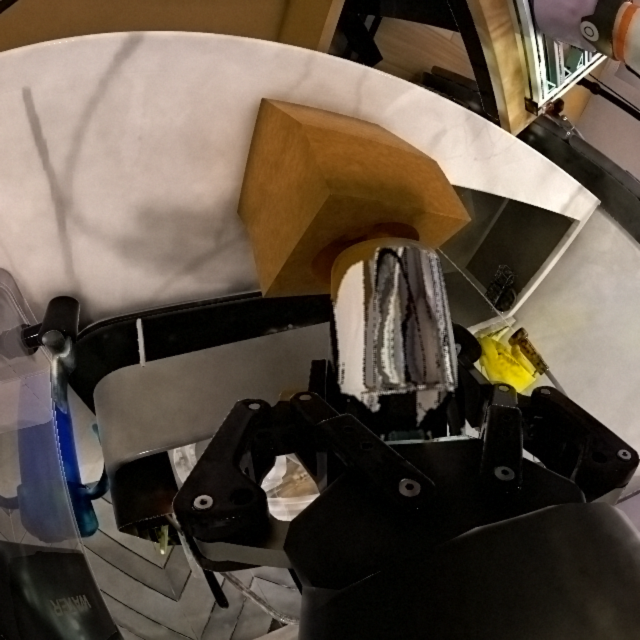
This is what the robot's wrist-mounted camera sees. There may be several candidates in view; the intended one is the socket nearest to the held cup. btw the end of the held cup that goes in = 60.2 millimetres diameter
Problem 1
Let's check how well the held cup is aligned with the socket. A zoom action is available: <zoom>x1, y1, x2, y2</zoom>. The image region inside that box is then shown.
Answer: <zoom>240, 130, 620, 510</zoom>
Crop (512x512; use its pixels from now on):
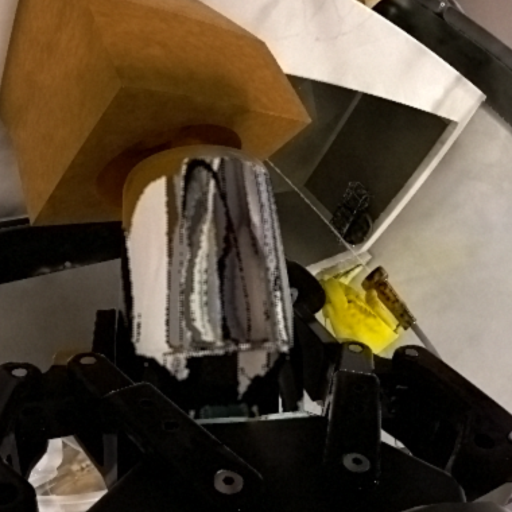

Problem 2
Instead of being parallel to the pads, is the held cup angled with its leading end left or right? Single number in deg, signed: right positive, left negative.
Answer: 0

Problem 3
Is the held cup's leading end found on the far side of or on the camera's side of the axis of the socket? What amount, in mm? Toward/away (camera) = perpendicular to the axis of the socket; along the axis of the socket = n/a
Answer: 5.5 mm to the camera's side

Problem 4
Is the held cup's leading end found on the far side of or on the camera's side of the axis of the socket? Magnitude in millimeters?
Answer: 5.5 mm to the camera's side

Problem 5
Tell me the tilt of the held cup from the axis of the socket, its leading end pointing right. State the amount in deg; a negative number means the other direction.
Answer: 15

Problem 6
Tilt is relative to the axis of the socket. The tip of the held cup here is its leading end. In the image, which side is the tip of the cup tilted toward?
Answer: Right
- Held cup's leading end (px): x=196, y=175
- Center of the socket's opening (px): x=169, y=171
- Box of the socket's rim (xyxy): [94, 124, 241, 208]
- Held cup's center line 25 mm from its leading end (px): x=201, y=235
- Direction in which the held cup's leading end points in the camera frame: [-0.01, -0.97, 0.26]
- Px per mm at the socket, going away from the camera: 1.0
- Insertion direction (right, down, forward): [-0.27, -0.92, 0.30]
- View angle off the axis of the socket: 65 deg
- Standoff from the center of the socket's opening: 8.4 mm
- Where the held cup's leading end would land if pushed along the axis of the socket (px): x=188, y=157
